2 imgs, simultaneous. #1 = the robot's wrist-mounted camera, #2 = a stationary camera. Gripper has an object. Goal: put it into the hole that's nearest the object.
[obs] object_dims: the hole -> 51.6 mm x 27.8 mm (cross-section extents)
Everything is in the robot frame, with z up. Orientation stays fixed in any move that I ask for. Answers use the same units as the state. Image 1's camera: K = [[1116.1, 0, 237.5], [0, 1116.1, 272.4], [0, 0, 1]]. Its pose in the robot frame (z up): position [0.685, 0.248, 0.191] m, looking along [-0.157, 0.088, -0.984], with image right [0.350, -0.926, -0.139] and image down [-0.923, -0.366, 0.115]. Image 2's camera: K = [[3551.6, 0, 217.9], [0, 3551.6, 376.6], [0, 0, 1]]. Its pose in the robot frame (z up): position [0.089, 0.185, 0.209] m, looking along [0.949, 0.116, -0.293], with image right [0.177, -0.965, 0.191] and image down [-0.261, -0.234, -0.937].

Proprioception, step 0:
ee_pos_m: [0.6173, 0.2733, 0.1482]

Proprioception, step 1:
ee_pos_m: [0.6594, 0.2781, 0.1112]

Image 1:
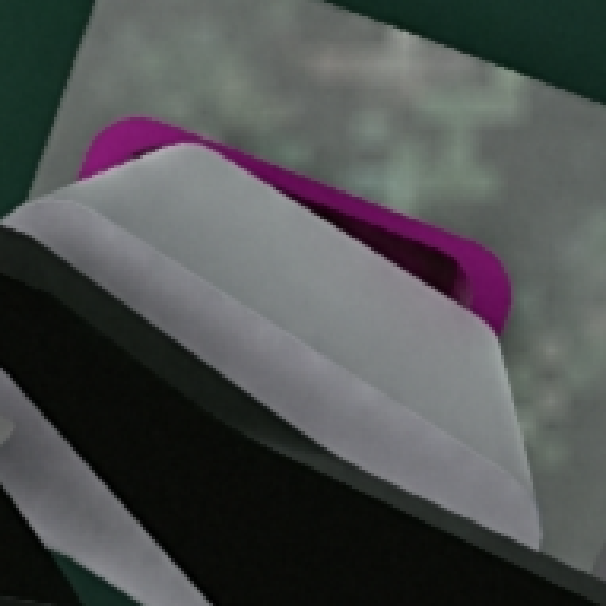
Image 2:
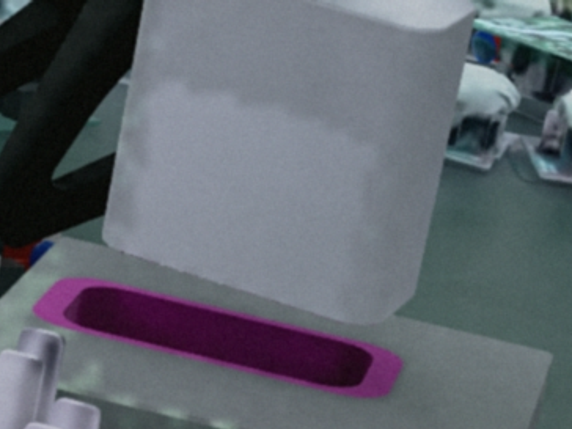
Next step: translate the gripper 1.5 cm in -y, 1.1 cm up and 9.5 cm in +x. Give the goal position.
[0.7544, 0.2631, 0.1222]
